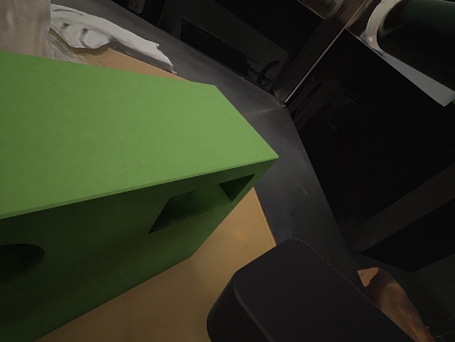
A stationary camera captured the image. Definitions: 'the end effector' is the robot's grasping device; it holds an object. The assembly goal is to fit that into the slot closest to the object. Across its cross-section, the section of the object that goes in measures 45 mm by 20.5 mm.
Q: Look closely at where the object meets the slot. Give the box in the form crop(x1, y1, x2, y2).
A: crop(110, 92, 360, 342)
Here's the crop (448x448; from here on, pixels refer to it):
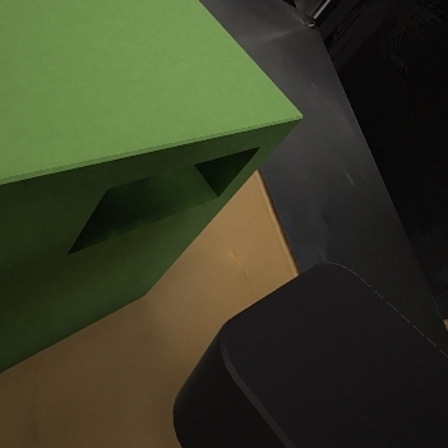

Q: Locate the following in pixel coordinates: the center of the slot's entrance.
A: [175, 194]

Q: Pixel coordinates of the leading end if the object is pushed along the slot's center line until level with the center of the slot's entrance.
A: [173, 198]

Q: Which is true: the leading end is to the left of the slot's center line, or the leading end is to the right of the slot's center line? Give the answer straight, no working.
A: left

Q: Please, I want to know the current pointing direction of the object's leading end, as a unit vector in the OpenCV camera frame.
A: [-0.65, -0.57, 0.51]

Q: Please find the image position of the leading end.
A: [255, 316]

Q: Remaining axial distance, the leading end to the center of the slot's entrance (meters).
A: 0.0300 m

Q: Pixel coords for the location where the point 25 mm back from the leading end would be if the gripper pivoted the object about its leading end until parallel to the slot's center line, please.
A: [340, 439]

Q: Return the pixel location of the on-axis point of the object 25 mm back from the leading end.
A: [358, 429]

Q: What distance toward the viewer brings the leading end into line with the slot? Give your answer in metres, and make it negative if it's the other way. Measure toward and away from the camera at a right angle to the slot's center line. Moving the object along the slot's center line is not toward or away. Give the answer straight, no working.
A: 0.0014

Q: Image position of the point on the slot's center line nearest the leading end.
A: [259, 313]

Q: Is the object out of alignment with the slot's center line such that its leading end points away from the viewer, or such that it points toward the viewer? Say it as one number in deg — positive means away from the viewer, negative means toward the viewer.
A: 11

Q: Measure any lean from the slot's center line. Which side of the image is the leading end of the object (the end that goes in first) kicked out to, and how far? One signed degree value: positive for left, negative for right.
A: 8°

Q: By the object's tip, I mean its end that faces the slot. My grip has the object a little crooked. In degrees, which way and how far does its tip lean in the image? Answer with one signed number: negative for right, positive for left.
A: 8°
